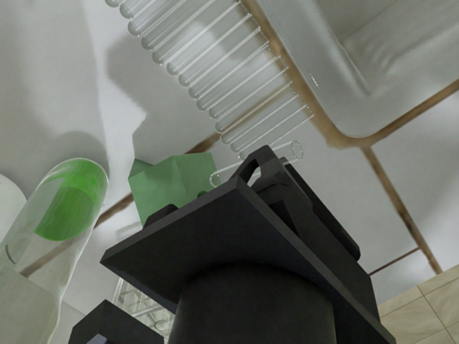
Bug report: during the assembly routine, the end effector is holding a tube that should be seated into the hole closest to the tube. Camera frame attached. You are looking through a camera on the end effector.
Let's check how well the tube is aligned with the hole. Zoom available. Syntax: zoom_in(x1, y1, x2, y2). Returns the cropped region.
zoom_in(170, 130, 270, 230)
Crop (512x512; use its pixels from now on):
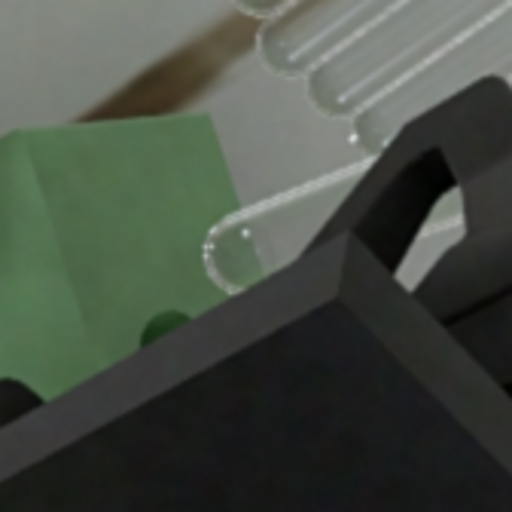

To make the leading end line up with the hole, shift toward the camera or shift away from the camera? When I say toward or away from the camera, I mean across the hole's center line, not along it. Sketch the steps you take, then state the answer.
Leading end at (218, 264), hole at (183, 369)
Gap along the axis ≈ 10.5 mm
Pushed straight in, it lands at (164, 287)
Its miss has a component of 12.6 px away from the camera
Scale that way ≈ 4.57 px/mm
Offset = 12.6 / 4.57 = 2.8 mm
Final answer: toward

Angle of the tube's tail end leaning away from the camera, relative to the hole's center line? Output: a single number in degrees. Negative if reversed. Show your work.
Leading end at (218, 264)
10 mm back along its center line: (267, 245)
If it were straight, that would be at (272, 241)
The difference has a component of 5.8 px toward the camera
At about 4.35 px/mm, that's 5.8 / 4.35 = 1.3 mm
Its tail end leans asin(1.3 / 10) = 7° that way, so its leading end points away from the camera
Final answer: -7

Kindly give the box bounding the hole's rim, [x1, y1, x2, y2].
[139, 310, 224, 430]

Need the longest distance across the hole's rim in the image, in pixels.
124 px

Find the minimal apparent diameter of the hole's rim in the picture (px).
79 px

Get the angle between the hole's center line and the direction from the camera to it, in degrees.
50°

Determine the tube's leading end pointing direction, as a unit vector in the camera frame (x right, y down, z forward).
[-0.69, 0.27, 0.67]
